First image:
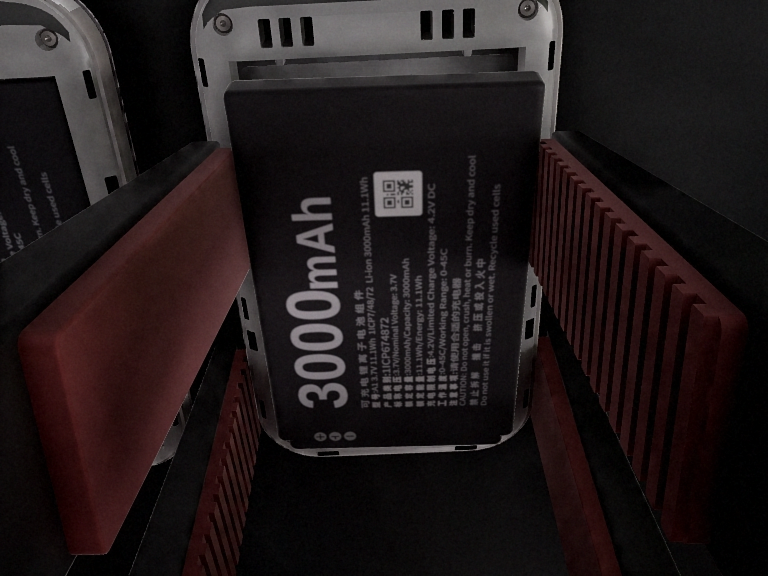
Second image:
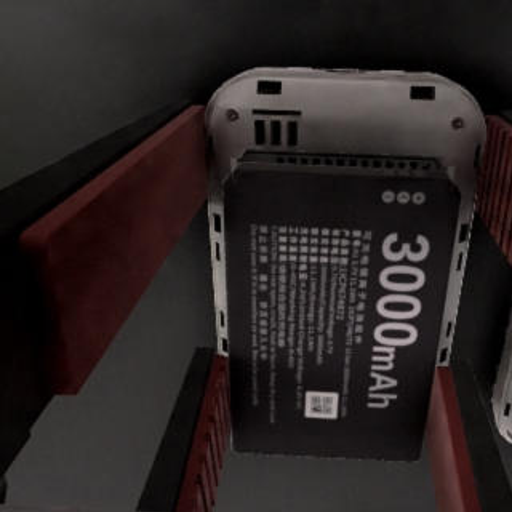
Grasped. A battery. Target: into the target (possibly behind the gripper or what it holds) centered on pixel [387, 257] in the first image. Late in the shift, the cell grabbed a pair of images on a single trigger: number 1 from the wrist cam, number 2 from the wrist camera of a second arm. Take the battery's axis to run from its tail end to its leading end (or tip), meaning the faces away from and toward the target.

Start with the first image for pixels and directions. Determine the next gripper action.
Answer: Tilt the battery's tail end 2° to the near side, pivoting on its leading end. Then guide it straight in.

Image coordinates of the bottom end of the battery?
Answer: (390,277)

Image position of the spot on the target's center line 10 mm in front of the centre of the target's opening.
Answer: (388,284)

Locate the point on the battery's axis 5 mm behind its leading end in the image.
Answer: (390,292)

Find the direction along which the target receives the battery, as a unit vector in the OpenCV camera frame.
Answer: [-0.02, -0.53, 0.85]

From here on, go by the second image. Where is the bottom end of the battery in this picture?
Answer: (333,317)

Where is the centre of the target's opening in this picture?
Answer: (335,298)

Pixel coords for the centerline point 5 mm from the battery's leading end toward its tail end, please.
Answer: (333,330)

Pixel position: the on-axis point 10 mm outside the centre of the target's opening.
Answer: (335,323)

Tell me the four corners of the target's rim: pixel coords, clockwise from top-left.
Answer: (228,145), (458,154), (419,417), (242,408)

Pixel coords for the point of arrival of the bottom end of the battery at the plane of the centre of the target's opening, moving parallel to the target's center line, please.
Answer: (334,298)

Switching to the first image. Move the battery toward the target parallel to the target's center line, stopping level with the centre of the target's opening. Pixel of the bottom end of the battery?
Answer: (389,257)
